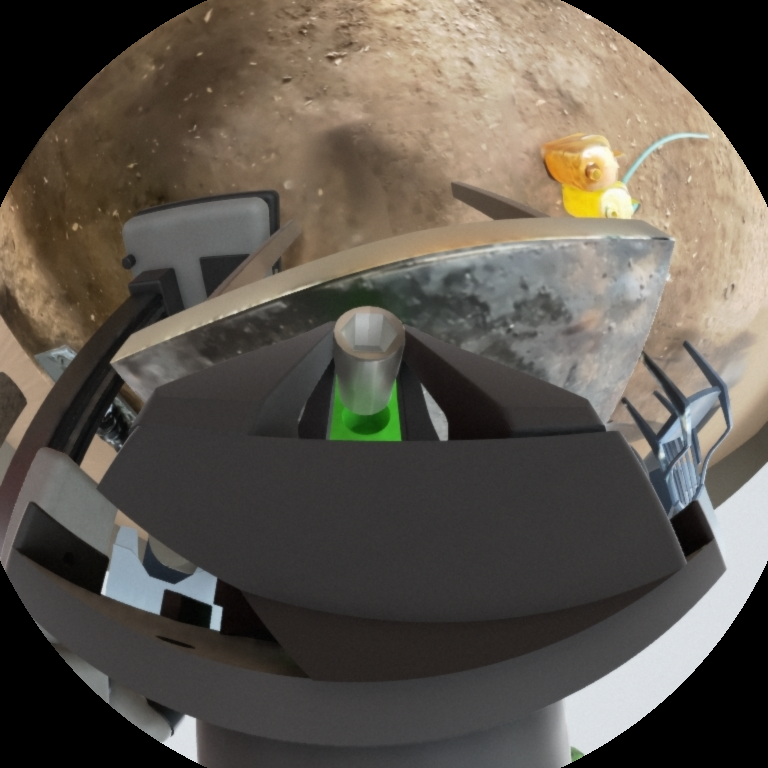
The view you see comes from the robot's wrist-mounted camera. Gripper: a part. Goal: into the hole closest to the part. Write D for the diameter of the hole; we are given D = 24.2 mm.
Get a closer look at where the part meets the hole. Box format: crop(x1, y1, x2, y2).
crop(210, 290, 450, 530)
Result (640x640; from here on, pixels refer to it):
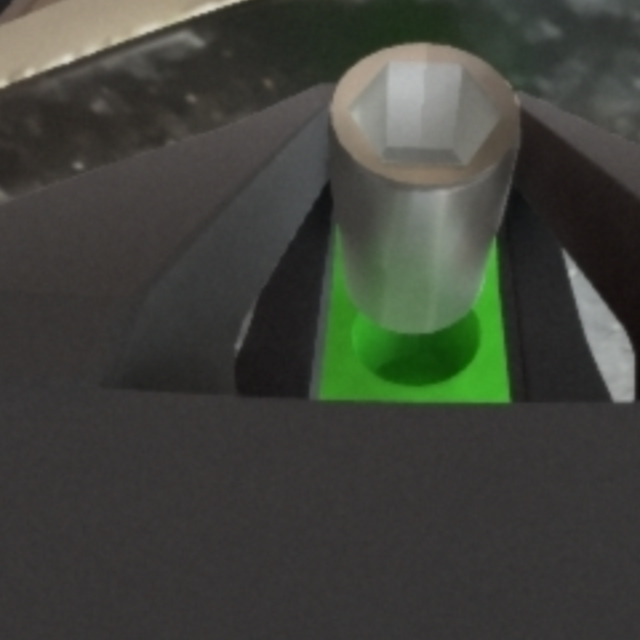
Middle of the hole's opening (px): (416, 332)
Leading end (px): (413, 271)
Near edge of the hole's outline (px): (418, 386)
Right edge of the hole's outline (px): (481, 330)
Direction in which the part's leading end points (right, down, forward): [-0.09, 0.51, 0.85]
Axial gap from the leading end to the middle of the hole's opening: 25 mm
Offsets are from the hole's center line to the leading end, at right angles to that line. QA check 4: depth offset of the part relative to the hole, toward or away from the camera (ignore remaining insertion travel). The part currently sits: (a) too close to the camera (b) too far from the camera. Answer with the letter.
a
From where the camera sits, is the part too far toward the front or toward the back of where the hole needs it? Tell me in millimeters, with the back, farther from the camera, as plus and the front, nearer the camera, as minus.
-8 mm
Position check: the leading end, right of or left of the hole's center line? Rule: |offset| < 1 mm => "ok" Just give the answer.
ok
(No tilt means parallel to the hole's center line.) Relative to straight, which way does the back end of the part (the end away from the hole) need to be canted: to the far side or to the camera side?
Far side
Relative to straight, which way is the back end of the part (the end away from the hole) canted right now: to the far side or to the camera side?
Camera side
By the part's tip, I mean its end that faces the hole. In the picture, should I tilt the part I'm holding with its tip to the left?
No
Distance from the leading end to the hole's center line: 8 mm
